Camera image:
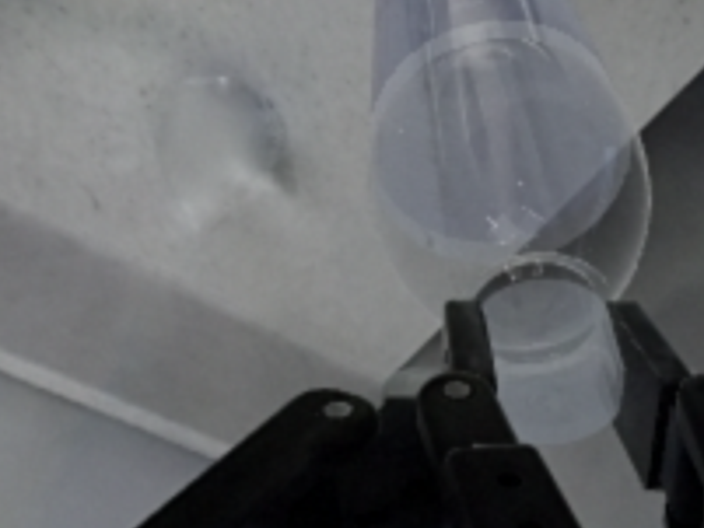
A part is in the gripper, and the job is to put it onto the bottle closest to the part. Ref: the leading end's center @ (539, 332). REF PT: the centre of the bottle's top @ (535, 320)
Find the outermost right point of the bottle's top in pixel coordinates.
(614, 304)
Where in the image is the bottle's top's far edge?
(547, 375)
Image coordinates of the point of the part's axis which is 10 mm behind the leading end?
(545, 367)
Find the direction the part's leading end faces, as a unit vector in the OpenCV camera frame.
[-0.01, -0.59, 0.81]
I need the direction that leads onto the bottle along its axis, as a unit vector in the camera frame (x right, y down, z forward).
[-0.03, -0.57, 0.82]
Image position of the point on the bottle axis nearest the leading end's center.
(537, 327)
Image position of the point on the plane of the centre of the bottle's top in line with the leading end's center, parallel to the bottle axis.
(537, 326)
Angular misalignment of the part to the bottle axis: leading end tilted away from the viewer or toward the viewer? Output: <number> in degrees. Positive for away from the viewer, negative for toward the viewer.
-1
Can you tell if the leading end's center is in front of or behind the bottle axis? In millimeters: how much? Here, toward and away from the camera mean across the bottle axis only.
1.7 mm behind
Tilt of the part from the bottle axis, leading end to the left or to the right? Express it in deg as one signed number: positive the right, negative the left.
1
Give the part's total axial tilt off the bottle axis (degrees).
2
